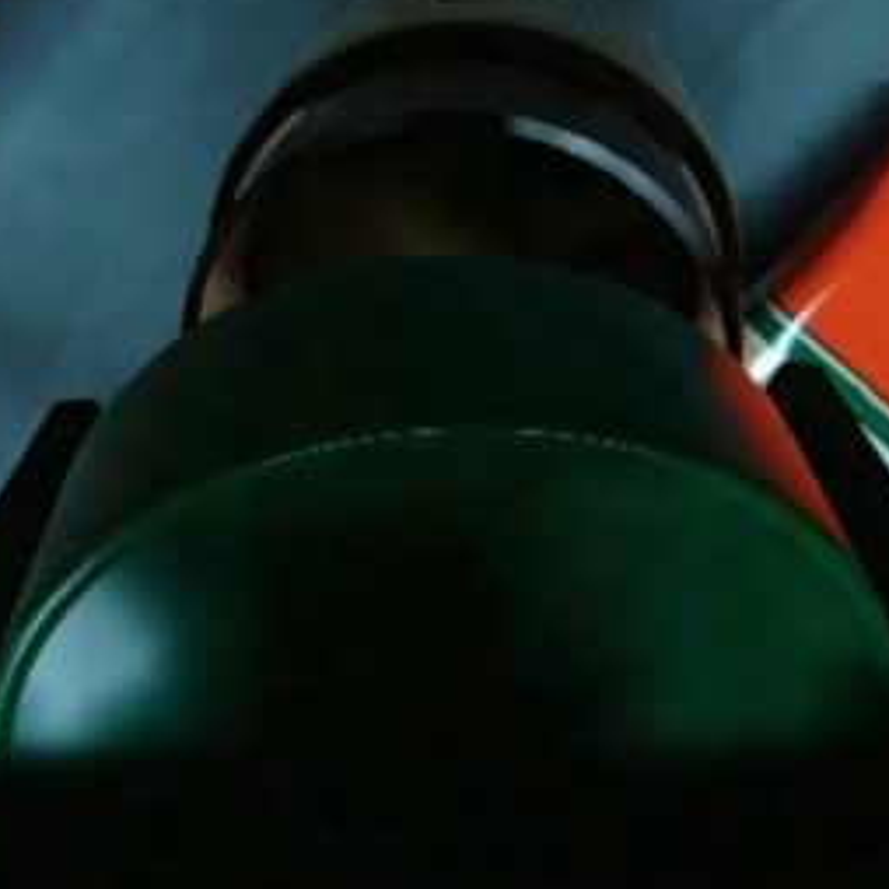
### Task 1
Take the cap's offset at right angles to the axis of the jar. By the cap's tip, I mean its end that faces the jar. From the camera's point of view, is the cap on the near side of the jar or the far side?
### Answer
The far side.

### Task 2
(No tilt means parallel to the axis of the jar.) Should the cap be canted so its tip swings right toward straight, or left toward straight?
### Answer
Right

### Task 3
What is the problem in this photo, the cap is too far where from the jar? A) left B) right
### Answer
B

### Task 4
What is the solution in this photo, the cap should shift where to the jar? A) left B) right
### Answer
A

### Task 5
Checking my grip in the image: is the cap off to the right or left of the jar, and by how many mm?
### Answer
Right, 1.0 mm
